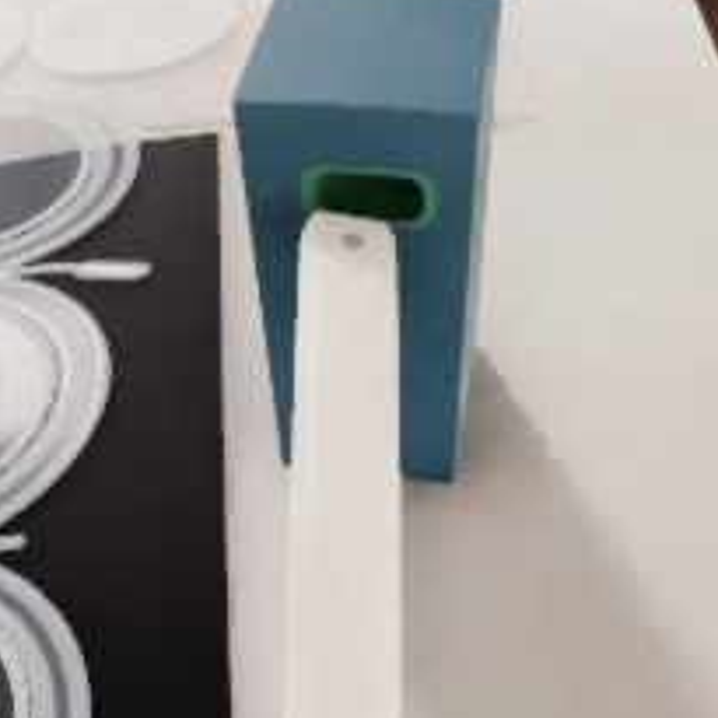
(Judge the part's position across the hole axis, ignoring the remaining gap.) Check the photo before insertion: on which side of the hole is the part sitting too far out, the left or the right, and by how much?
The left, 2 mm
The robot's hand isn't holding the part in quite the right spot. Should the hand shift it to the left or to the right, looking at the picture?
It should shift it to the right.
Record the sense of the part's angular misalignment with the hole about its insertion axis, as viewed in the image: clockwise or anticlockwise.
clockwise
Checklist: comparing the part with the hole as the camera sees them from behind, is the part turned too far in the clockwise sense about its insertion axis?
Yes
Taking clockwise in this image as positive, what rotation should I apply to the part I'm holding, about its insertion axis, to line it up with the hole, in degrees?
-15°
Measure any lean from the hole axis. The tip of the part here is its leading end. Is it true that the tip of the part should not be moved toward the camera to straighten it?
No
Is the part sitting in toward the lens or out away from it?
out
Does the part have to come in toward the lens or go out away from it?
in
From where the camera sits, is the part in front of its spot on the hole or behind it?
behind
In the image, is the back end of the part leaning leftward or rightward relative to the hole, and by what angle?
Rightward, 8°
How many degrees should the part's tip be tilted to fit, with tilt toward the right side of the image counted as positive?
8°
